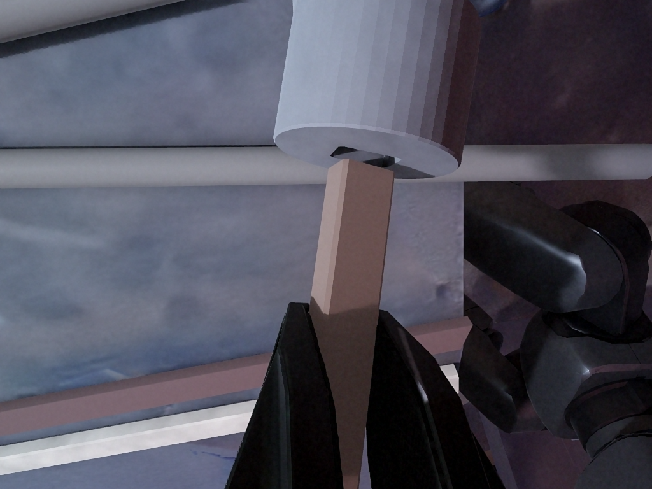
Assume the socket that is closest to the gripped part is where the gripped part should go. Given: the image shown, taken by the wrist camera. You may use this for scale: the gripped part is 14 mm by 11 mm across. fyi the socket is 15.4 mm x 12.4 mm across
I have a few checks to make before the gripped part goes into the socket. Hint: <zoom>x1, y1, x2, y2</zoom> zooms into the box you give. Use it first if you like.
<zoom>230, 100, 530, 400</zoom>
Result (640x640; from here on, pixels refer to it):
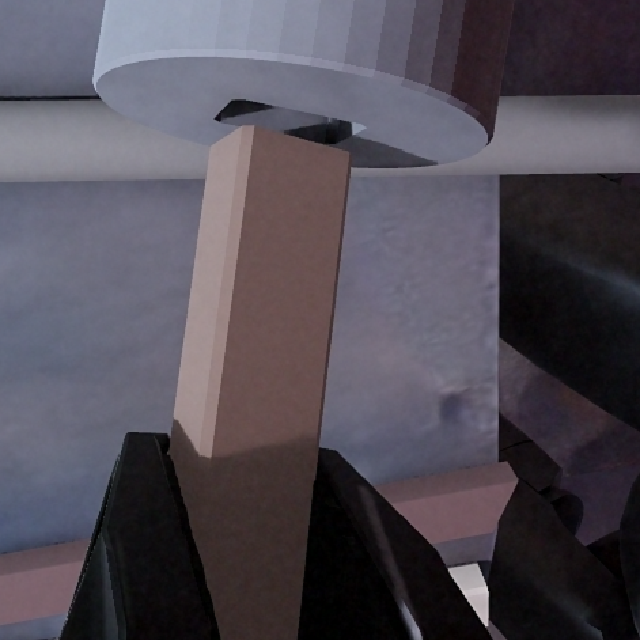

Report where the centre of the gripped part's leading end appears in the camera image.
(280, 151)

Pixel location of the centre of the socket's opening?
(287, 123)

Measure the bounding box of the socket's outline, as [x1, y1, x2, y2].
[211, 97, 370, 145]

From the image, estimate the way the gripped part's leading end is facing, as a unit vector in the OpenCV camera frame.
[0.13, -0.98, 0.13]

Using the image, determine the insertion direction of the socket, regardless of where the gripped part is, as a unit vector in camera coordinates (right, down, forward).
[0.16, -0.99, 0.01]

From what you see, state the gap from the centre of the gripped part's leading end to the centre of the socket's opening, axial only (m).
0.003 m

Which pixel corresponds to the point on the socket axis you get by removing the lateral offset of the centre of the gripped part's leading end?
(283, 148)

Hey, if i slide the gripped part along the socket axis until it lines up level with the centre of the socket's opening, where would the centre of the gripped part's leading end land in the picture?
(284, 126)

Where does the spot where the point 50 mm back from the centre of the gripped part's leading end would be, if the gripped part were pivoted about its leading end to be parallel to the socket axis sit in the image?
(212, 576)

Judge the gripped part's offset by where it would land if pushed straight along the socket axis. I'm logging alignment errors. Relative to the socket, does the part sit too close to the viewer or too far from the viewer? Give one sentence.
It sits too far from the viewer.

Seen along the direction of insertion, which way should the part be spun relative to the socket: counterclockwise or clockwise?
It should be spun counterclockwise.

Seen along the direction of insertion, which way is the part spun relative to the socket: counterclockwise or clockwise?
It's spun clockwise.

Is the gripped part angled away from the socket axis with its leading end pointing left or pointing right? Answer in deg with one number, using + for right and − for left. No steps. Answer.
-2

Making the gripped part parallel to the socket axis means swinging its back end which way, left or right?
left

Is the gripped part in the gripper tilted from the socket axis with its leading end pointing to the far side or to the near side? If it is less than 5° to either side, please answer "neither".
far side

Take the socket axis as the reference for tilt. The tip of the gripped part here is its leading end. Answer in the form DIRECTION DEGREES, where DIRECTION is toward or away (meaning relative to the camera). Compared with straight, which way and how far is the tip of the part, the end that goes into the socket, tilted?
away 7
